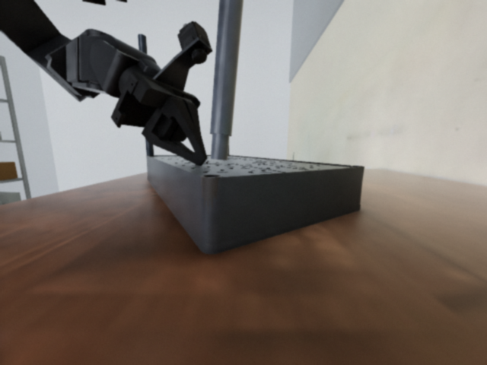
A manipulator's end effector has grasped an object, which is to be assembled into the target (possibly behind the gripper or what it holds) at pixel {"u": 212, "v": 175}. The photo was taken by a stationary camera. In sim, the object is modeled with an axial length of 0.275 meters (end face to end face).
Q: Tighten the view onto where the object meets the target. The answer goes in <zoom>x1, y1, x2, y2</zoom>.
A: <zoom>170, 80, 270, 180</zoom>
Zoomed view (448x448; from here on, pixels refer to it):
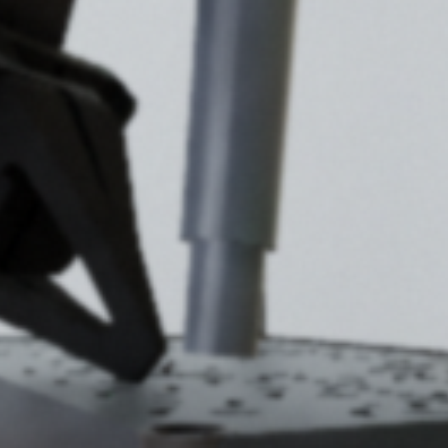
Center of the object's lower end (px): (219, 354)
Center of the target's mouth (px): (188, 429)
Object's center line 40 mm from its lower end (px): (239, 106)
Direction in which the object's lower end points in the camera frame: [-0.10, 0.98, 0.15]
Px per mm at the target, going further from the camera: 0.9
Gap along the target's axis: 1.24 cm
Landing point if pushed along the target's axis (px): (220, 427)

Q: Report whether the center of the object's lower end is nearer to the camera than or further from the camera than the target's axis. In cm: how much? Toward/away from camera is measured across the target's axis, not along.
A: Hard to tell from this view: somewhere between 1.30 cm nearer and 0.40 cm further. I'd look again from closer, or from another side.

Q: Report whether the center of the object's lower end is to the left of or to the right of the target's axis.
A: Right

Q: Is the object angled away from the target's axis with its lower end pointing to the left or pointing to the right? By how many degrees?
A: Left, 5°
